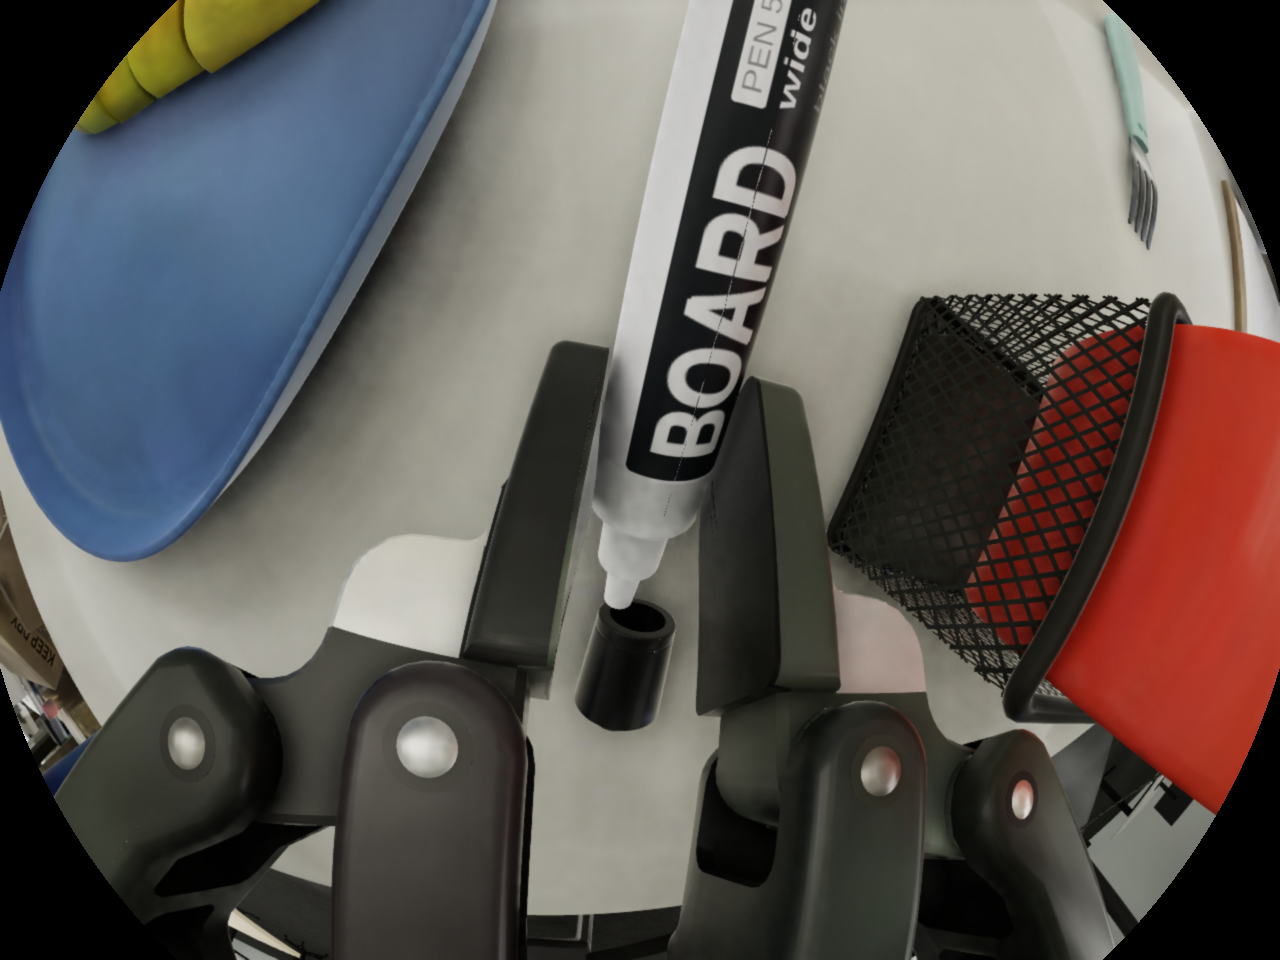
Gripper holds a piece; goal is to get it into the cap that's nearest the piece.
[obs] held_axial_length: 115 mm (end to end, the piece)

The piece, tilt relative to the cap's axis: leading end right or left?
left
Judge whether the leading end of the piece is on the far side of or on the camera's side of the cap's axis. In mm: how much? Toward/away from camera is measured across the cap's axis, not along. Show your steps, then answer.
Leading end at (617, 601), cap at (637, 616)
Gap along the axis ≈ 3.2 mm
Pushed straight in, it lands at (614, 615)
Its miss has a component of 4.6 px towards the camera
Scale that way ≈ 2.6 px/mm
Offset = 4.6 / 2.6 = 1.8 mm
Final answer: 1.8 mm to the camera's side
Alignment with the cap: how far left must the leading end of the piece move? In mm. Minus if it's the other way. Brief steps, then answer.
Leading end at (617, 601), cap at (637, 616)
Gap along the axis ≈ 3.2 mm
Pushed straight in, it lands at (614, 615)
Its miss has a component of 23.3 px left
Scale that way ≈ 5.23 px/mm
Offset = 23.3 / 5.23 = 4.5 mm
Final answer: -4.5
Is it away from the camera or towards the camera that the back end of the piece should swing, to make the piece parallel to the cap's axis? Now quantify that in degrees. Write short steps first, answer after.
If it were straight, the piece would be seen about 61° from end-on
It's seen about 39° from end-on
Its back end leans 61 - 39 = 22° towards the camera, so its leading end points away from the camera
Final answer: 22° away
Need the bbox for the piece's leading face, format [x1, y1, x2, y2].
[603, 590, 631, 612]
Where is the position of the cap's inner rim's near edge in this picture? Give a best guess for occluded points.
(635, 631)
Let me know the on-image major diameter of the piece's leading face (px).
28
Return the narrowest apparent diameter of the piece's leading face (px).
21
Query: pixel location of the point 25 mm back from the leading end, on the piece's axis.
(643, 498)
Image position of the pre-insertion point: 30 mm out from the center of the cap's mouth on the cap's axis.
(673, 467)
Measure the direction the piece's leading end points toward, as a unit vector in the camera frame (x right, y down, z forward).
[-0.19, 0.79, 0.58]
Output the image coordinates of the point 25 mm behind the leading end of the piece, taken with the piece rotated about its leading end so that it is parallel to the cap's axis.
(645, 473)
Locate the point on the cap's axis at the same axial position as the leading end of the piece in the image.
(641, 602)
